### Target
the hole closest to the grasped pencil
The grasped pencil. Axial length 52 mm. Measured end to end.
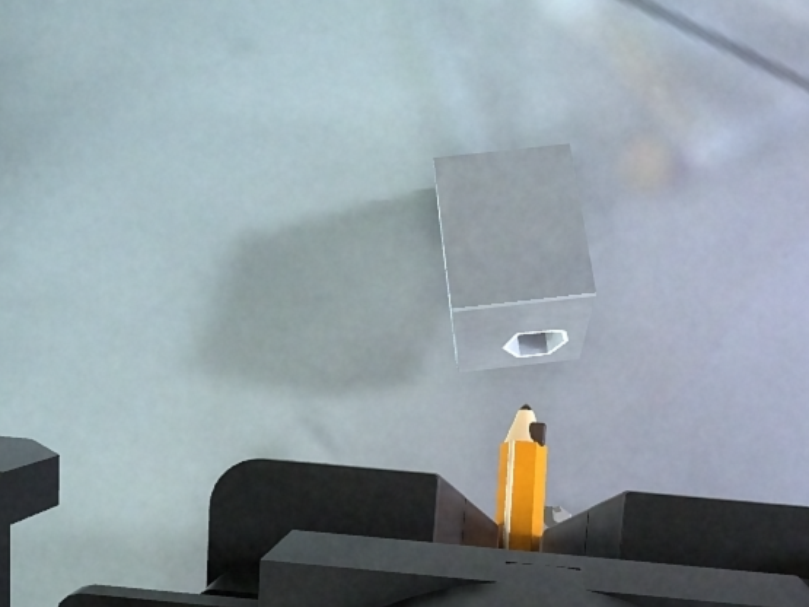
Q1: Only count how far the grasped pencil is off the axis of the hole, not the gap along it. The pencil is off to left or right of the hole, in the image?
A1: Left

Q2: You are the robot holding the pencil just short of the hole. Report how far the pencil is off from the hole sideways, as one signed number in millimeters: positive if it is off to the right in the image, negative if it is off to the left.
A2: -4 mm

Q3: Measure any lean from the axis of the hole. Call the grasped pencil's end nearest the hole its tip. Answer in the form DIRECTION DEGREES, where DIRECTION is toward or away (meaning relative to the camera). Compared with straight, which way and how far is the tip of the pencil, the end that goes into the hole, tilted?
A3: toward 4

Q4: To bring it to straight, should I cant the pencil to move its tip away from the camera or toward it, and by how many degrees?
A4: Tip away from the camera, 4°

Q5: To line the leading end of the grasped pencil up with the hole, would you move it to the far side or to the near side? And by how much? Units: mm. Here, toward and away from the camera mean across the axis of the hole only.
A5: 5 mm to the far side

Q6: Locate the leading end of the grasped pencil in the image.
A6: (526, 400)

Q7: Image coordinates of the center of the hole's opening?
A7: (535, 343)

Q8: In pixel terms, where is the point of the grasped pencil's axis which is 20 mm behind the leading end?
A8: (521, 491)

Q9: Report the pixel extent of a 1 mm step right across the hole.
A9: 4.4

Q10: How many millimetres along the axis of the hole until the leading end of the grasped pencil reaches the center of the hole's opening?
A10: 15 mm

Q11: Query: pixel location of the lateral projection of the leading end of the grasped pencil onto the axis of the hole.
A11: (545, 405)

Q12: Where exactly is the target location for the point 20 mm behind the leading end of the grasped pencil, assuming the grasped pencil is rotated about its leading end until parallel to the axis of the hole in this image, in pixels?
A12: (539, 489)

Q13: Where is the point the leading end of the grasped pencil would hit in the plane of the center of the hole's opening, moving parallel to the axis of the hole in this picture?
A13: (517, 337)

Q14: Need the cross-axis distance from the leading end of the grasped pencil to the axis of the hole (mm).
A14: 6
